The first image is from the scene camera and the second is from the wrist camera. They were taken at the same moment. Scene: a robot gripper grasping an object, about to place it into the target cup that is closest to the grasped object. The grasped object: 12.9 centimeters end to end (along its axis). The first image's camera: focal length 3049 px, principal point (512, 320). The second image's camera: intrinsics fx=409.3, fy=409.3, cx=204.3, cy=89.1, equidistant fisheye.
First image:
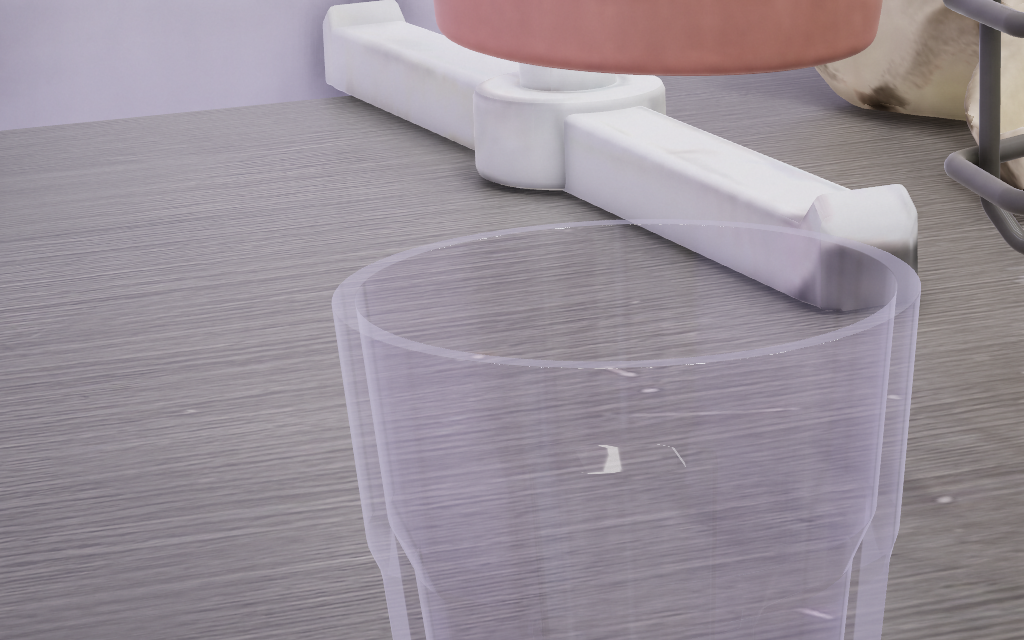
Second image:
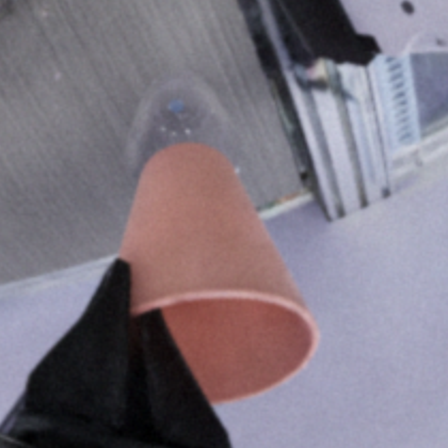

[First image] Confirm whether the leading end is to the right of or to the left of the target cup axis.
right
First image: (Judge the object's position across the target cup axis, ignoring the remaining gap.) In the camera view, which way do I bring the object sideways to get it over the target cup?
To the left
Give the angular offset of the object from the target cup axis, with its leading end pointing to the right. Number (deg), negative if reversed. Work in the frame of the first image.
-3
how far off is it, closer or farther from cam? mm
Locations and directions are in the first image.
closer, 1.0 mm
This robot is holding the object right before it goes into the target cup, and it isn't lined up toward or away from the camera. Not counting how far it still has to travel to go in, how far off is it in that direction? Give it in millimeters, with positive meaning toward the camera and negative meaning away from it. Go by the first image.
+1.0 mm
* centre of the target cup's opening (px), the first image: (625, 286)
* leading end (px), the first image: (655, 42)
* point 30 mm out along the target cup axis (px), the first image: (619, 79)
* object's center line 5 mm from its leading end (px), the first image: (656, 6)
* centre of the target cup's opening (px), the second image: (183, 158)
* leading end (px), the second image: (188, 182)
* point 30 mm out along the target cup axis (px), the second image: (186, 184)
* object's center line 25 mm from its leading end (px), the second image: (190, 206)
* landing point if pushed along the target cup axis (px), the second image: (184, 152)
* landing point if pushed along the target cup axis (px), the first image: (662, 287)
